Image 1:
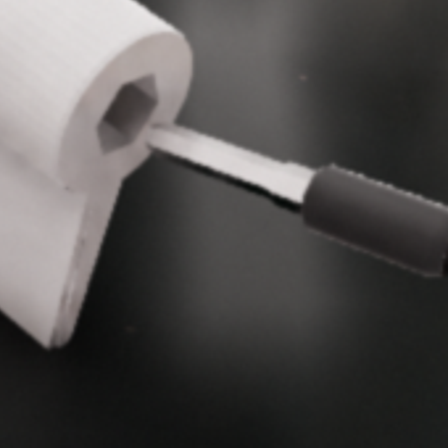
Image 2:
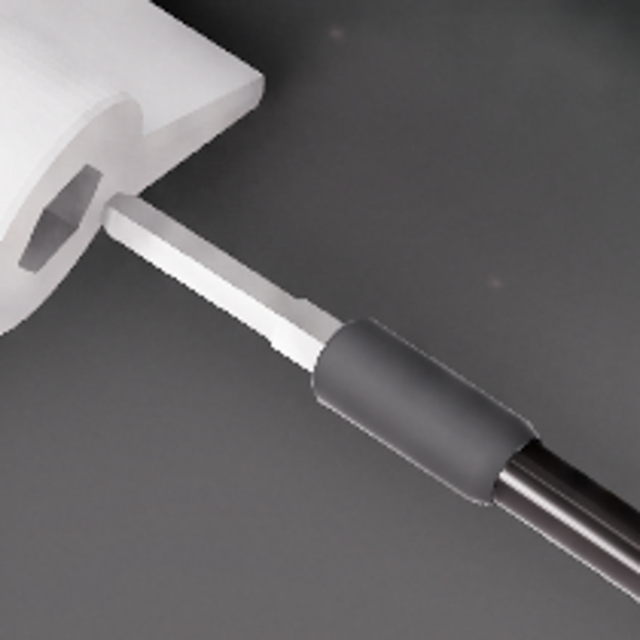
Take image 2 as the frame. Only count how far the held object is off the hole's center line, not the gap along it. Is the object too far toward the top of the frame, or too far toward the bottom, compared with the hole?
Too far toward the top
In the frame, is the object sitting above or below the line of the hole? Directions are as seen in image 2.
Above
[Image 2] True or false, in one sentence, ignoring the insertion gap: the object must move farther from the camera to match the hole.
False, it must not move farther from the camera.
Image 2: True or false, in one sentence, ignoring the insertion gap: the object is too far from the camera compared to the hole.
True, it is too far from the camera.
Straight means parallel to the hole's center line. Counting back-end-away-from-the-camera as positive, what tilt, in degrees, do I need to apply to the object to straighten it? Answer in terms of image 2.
14.0 degrees
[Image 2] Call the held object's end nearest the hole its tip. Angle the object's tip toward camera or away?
toward
